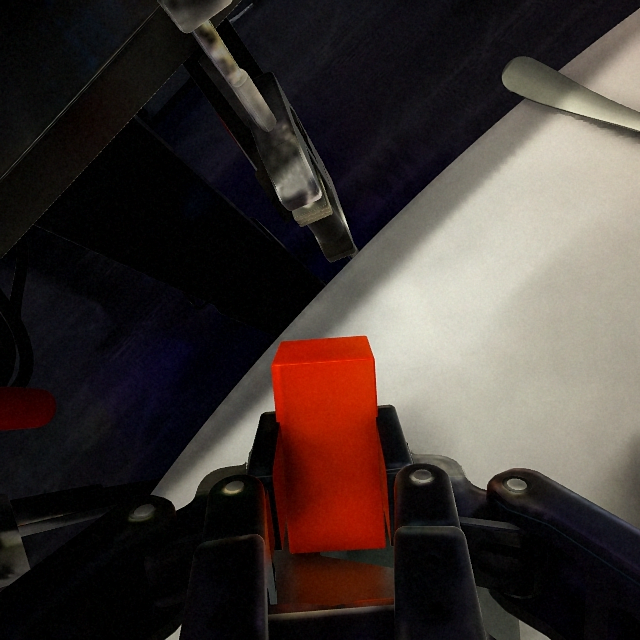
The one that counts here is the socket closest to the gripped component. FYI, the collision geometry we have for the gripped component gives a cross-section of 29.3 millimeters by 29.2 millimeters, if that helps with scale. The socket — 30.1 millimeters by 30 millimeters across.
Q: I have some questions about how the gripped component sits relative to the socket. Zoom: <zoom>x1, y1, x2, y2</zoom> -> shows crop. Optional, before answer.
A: <zoom>160, 230, 540, 610</zoom>
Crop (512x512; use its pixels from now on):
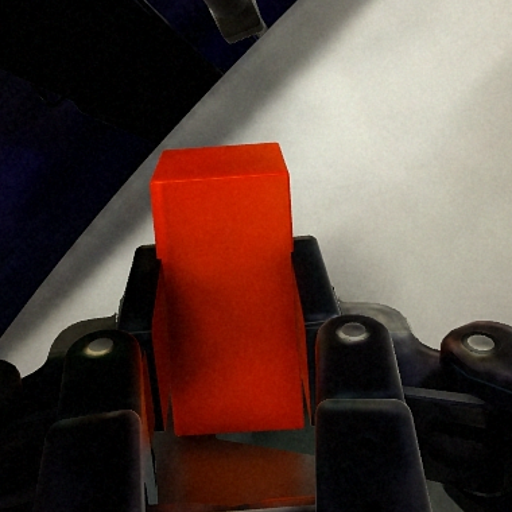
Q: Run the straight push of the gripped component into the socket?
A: Not yet. Swing the gripped component's rear end 4.2 deg nearer to the camera, pivoting on its leading end. Turn it 17.0 deg clockwise, as seen from its rear end. Shift the gripped component 13.0 mm to the right and 2.0 mm nearer to the camera. Then guide it straight in.
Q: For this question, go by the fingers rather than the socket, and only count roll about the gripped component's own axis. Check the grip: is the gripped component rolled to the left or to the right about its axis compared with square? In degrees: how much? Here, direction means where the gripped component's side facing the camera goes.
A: 0.7 deg left
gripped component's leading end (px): (238, 395)
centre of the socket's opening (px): (292, 405)
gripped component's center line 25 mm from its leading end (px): (231, 300)
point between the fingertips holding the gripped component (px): (228, 275)
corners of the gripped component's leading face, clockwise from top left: (183, 366), (292, 359), (304, 430), (174, 437)
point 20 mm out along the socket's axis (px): (289, 331)
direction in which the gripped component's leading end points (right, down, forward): [0.08, 0.98, 0.19]
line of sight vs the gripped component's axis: 57.1 deg
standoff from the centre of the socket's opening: 1.7 mm
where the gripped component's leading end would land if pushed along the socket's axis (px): (238, 401)
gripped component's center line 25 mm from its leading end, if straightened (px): (232, 303)
